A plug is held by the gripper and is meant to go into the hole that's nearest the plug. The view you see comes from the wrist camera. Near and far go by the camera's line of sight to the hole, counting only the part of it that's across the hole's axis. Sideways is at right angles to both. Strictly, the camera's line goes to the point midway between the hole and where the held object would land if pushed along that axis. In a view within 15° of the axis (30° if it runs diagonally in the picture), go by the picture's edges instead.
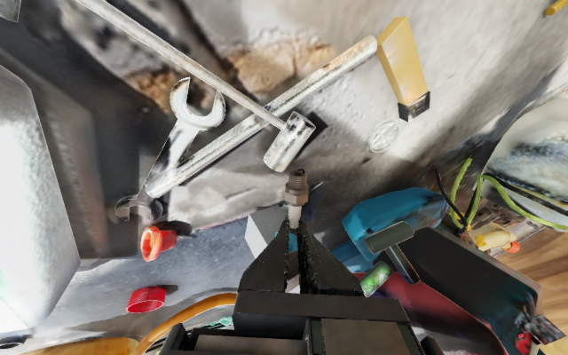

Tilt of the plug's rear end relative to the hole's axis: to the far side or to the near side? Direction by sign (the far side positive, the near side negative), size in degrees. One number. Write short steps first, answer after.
If it were straight, the plug would be seen about 39° from end-on
It's seen about 49° from end-on
Its rear end leans 49 - 39 = 10° to the far side, so its leading end points to the near side
=> 10

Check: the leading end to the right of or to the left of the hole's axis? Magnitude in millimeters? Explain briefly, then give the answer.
Leading end at (292, 231), hole at (286, 241)
Gap along the axis ≈ 22.7 mm
Pushed straight in, it lands at (286, 245)
Its miss has a component of 2.0 px right
Scale that way ≈ 1.02 px/mm
Offset = 2.0 / 1.02 = 2.0 mm
=> Right, 2.0 mm

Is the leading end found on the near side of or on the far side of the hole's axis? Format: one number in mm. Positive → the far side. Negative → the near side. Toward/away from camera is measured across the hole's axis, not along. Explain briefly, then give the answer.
Leading end at (292, 231), hole at (286, 241)
Gap along the axis ≈ 22.7 mm
Pushed straight in, it lands at (286, 245)
Its miss has a component of 3.7 px to the near side
Scale that way ≈ 0.87 px/mm
Offset = 3.7 / 0.87 = 4.3 mm
=> -4.3

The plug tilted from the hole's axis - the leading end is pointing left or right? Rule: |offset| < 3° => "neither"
Right
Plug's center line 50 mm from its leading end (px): (297, 181)
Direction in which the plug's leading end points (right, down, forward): [-0.05, 0.92, 0.39]
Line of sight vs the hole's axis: 35°
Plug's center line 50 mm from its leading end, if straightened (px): (310, 191)
